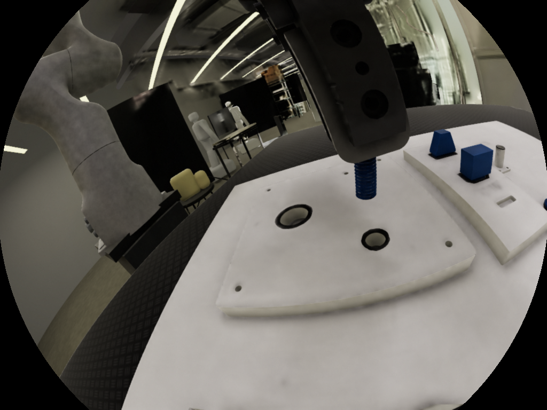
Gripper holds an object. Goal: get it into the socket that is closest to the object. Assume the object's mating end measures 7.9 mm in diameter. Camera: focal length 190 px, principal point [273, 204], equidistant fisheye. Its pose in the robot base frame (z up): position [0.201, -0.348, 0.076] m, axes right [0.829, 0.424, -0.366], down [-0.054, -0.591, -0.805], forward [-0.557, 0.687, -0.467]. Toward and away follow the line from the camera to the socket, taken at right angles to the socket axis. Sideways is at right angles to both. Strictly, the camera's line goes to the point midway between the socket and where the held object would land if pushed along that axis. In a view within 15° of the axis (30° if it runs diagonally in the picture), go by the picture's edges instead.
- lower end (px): [366, 194]
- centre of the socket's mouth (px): [375, 238]
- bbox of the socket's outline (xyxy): [365, 231, 385, 246]
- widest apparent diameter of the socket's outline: 20 px
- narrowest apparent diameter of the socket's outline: 15 px
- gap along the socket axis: 20.7 mm
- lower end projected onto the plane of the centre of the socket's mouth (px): [370, 234]
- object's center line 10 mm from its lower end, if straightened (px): [362, 169]

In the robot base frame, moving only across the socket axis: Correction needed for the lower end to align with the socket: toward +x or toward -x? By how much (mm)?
+x, 2.5 mm

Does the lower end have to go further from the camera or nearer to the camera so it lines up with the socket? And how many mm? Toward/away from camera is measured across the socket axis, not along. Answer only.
nearer, 2.9 mm

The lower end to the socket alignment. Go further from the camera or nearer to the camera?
nearer

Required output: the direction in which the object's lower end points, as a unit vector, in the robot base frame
[-0.12, -0.02, -0.99]

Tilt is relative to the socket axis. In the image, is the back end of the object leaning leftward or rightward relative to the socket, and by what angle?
Rightward, 7°

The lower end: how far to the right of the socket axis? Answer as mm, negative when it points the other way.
-2.2

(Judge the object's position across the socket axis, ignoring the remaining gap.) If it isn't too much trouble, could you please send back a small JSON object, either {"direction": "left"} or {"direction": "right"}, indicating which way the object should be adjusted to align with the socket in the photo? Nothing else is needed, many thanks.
{"direction": "right"}

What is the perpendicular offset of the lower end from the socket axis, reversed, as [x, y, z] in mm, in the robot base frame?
[2.5, -2.7, 0.0]
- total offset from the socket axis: 3.6 mm
